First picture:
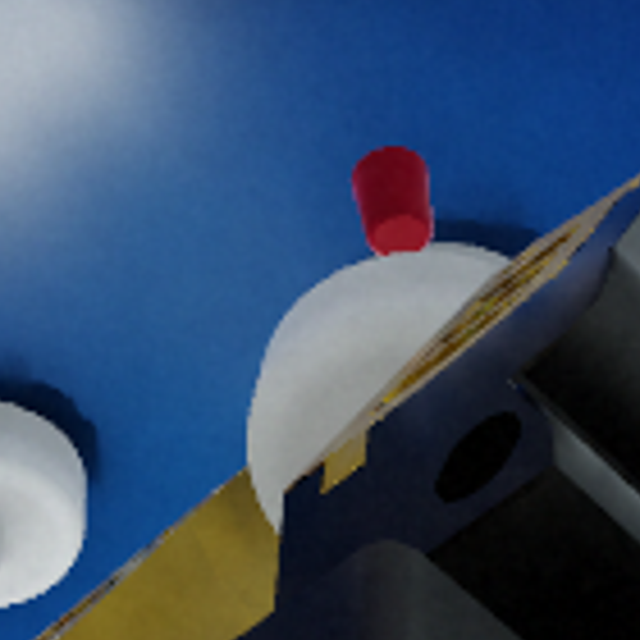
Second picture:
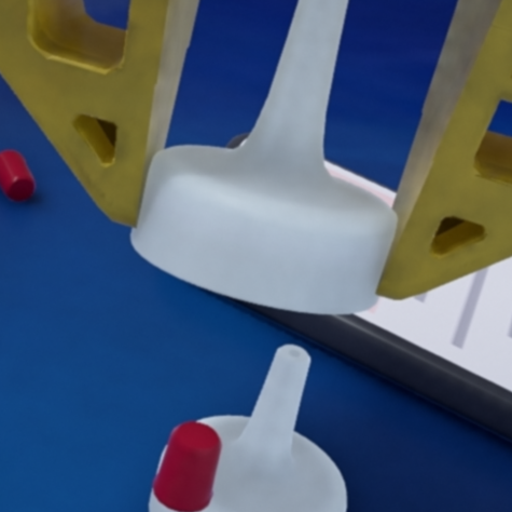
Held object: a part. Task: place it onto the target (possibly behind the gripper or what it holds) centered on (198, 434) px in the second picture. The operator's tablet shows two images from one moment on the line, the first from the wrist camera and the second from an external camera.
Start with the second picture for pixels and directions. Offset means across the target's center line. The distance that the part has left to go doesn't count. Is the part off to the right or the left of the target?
It's off to the right.

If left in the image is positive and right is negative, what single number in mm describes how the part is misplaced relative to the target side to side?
-1.2 mm

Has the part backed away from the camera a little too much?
Yes

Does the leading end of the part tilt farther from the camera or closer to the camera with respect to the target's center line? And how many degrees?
15° closer
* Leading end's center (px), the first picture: (431, 401)
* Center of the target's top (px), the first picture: (400, 238)
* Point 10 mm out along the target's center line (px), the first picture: (411, 300)
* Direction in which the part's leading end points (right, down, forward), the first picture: [0.14, -0.53, 0.84]
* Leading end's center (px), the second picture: (254, 267)
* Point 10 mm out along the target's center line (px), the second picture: (214, 376)
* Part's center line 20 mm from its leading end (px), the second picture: (294, 112)
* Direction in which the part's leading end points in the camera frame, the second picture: [-0.24, 0.92, 0.30]
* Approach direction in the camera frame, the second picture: [-0.23, 0.81, 0.54]
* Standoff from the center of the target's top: 26.7 mm
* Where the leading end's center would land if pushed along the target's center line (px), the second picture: (208, 431)
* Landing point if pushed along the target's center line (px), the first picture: (399, 224)

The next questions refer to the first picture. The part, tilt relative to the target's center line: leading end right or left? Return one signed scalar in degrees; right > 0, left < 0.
+10
